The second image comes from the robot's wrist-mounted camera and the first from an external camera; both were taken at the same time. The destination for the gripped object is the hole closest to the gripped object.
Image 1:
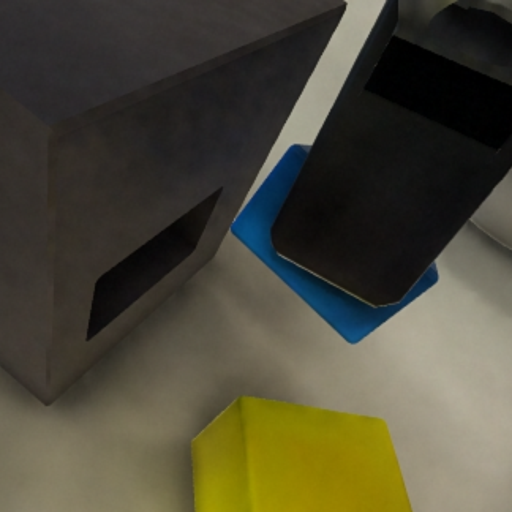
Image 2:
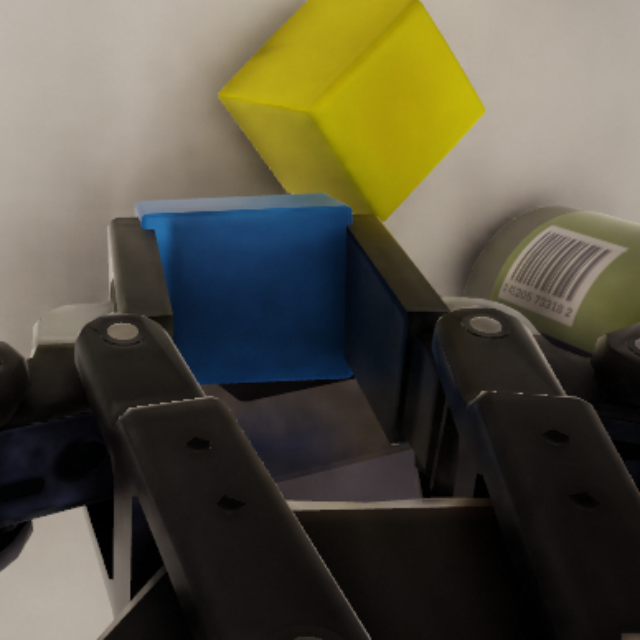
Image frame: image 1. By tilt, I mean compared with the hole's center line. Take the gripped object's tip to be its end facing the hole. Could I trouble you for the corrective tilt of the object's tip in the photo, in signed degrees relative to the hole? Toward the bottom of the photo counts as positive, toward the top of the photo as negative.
+4°
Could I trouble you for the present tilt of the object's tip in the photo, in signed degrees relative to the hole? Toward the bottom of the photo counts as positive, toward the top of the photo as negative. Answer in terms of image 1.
-4°
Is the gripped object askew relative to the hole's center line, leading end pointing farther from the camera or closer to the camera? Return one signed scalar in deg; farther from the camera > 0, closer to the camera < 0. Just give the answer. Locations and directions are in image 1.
-1
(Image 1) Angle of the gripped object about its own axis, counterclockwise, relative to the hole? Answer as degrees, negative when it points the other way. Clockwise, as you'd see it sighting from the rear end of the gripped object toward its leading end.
-19
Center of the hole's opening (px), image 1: [156, 262]
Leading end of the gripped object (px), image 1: [283, 181]
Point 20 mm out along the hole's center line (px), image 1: [234, 326]
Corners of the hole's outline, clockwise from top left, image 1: [96, 279], [225, 183], [193, 251], [84, 344]
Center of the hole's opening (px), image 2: [302, 365]
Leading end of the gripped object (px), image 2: [241, 369]
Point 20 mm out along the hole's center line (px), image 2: [301, 269]
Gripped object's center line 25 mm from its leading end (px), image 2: [238, 228]
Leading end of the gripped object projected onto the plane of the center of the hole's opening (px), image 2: [242, 419]
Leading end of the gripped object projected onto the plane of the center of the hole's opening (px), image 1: [245, 151]
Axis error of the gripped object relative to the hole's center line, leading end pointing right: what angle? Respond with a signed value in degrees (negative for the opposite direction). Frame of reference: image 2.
0
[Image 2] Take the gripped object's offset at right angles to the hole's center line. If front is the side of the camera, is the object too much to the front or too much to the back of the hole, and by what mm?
Too much to the front, 24.8 mm.
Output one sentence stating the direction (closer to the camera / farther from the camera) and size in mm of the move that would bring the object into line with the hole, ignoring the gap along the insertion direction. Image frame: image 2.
Move it 24.8 mm farther from the camera.
